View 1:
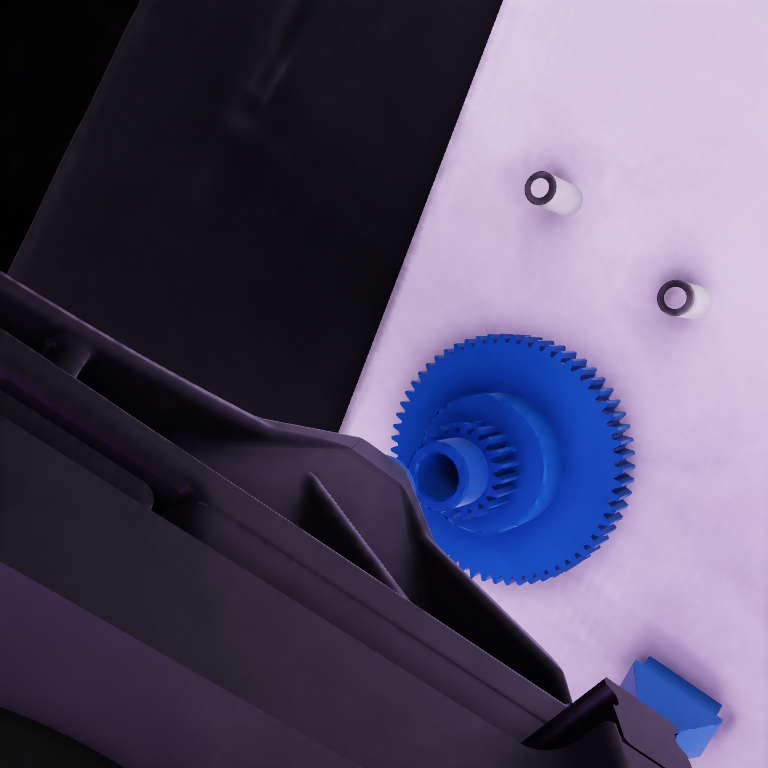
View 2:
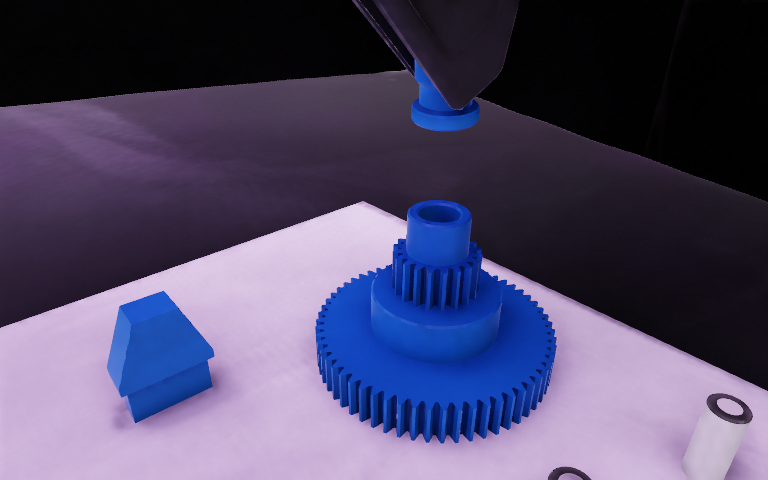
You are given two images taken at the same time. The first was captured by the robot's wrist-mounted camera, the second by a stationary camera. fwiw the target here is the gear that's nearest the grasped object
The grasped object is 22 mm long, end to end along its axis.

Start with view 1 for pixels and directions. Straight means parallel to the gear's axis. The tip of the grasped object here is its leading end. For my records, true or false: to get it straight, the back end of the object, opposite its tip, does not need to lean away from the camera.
False

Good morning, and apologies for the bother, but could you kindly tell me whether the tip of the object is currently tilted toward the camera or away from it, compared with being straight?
Away
